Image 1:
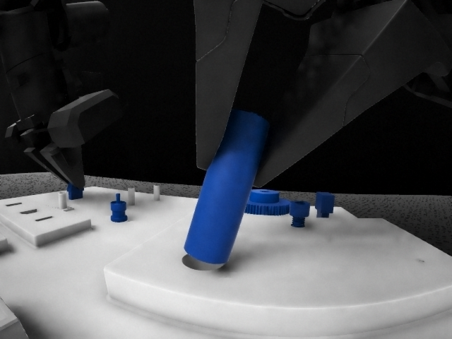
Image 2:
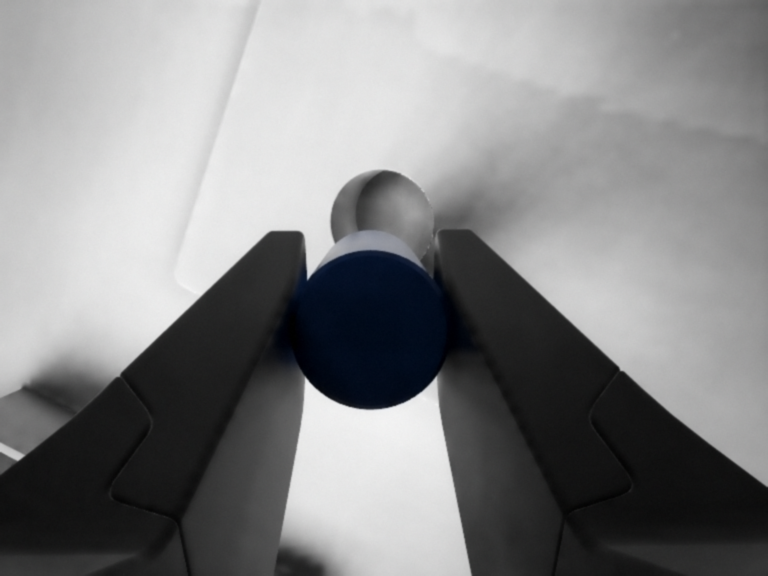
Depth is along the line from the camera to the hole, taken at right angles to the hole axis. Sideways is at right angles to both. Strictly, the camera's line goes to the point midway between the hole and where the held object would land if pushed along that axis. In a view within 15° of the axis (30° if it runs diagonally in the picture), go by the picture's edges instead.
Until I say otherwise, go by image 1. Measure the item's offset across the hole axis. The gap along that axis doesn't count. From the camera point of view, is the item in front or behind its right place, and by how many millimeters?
In front, 8.4 mm

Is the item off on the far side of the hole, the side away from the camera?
No

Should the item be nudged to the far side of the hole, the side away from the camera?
Yes

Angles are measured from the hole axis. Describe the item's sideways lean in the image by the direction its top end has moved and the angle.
Right, 15.4°

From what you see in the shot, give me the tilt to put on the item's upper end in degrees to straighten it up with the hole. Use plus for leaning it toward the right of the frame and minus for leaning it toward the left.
-15.4°

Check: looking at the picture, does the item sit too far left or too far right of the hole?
Too far right

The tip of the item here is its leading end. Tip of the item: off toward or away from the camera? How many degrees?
Toward, 5.3°

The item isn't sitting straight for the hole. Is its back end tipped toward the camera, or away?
Away
